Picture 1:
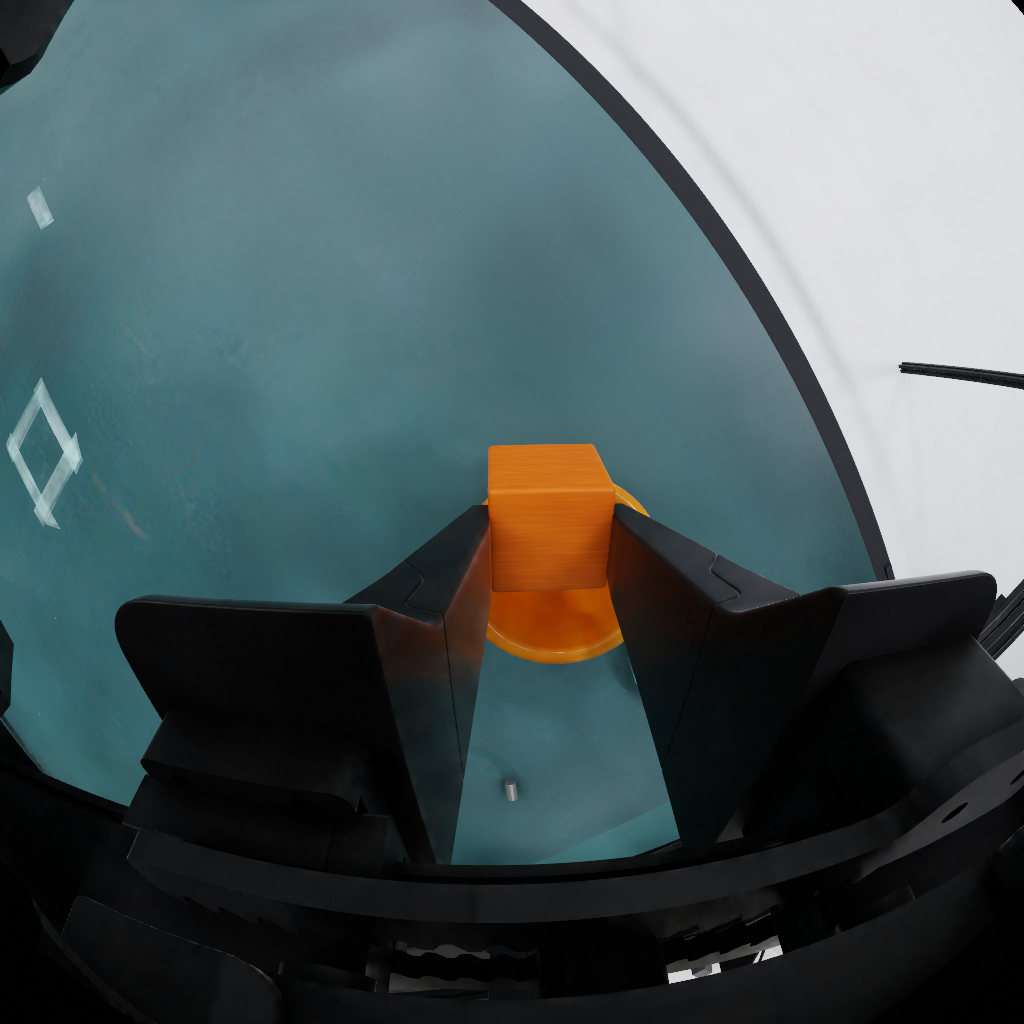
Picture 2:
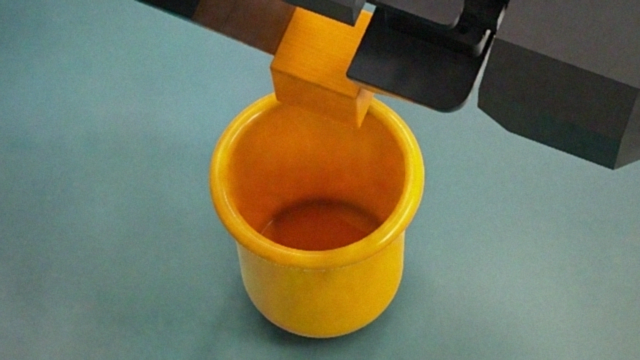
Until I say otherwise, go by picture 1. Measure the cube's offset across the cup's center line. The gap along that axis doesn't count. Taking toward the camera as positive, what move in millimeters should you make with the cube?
-27.5 mm

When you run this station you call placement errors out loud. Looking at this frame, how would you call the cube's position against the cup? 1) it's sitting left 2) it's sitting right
1

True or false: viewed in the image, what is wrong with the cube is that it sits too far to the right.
False

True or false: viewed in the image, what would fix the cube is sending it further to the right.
True

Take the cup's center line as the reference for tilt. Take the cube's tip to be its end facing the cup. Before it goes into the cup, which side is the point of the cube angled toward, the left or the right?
It's angled toward the left.

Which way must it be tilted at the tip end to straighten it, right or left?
right

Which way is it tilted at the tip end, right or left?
left

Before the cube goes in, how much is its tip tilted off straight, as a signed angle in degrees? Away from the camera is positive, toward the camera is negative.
-12°
